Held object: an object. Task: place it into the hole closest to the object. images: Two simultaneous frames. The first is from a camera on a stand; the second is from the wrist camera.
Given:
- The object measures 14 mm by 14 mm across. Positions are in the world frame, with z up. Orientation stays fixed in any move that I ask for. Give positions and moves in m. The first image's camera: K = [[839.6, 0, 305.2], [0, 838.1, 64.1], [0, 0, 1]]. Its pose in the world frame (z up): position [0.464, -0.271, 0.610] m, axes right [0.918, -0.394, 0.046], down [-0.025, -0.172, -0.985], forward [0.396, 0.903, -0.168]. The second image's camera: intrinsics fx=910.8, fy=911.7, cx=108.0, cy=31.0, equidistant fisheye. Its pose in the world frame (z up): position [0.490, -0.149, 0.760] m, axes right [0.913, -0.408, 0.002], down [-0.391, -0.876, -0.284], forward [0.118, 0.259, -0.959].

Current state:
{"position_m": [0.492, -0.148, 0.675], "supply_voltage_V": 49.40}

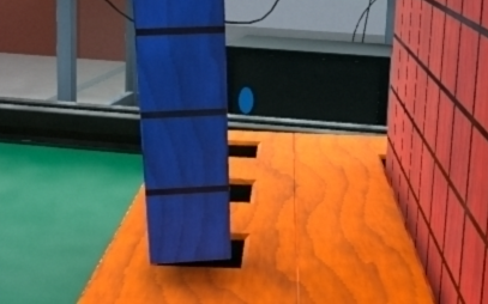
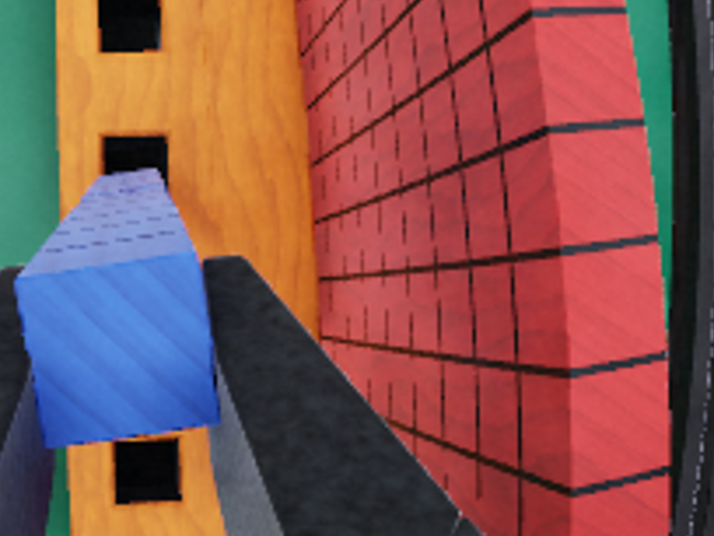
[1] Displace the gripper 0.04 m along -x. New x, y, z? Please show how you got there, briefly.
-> Now at [0.492, -0.148, 0.675]
Move by [-0.040, 0.000, 0.000]
x: 0.492 - 0.040 = 0.452
y: -0.148 + 0.000 = -0.148
z: 0.675 + 0.000 = 0.675
Final answer: [0.452, -0.148, 0.675]
